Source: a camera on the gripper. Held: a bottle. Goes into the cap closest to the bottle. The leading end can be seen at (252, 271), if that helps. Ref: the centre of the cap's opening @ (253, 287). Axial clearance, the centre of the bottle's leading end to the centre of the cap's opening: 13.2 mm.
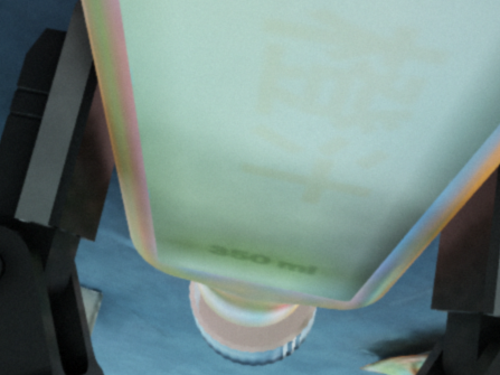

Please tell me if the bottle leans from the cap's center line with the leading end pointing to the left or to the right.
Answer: Left

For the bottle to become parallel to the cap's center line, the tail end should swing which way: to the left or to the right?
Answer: Left

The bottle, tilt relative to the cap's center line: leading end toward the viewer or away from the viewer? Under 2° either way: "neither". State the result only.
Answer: Away

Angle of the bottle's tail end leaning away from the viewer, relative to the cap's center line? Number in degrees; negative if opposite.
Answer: -3
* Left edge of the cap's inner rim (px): (193, 290)
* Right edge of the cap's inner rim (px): (313, 285)
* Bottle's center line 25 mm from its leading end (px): (261, 236)
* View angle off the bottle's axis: 21°
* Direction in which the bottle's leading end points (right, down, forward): [-0.07, 0.50, 0.86]
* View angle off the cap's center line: 22°
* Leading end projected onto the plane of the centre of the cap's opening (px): (253, 288)
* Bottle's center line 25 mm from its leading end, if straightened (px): (250, 232)
